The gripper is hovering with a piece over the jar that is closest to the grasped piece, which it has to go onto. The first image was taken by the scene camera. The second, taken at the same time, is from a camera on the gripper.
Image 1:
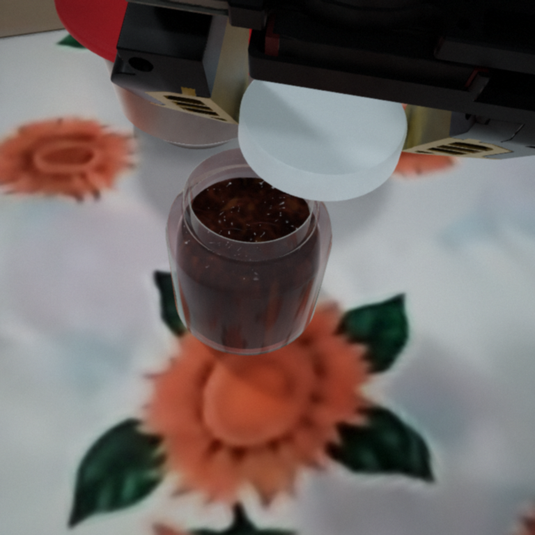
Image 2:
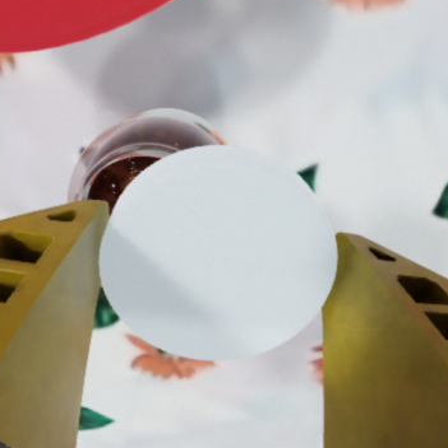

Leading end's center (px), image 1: (319, 136)
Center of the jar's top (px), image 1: (251, 192)
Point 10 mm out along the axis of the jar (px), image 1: (252, 173)
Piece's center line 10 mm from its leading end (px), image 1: (323, 115)
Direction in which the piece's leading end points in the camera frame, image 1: [-0.07, 0.52, 0.85]
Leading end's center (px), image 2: (217, 254)
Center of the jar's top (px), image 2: (145, 228)
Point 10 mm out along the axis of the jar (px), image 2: (140, 242)
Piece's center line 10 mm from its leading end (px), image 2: (219, 277)
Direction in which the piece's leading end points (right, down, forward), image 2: [-0.08, -0.52, 0.85]
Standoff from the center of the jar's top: 25.3 mm
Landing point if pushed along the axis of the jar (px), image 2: (215, 217)
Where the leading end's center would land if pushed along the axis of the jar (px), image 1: (311, 187)
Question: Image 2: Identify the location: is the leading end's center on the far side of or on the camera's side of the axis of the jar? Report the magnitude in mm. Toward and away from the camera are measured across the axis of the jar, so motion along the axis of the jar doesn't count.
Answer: Camera's side, 7.7 mm
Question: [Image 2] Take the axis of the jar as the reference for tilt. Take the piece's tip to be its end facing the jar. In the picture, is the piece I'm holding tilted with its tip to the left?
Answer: Yes
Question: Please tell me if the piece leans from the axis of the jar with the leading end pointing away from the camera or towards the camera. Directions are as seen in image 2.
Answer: Towards
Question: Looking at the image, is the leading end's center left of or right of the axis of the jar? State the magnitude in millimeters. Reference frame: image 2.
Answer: Right, 21.4 mm
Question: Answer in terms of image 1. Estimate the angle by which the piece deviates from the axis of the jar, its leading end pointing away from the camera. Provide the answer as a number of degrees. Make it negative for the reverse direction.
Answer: +5
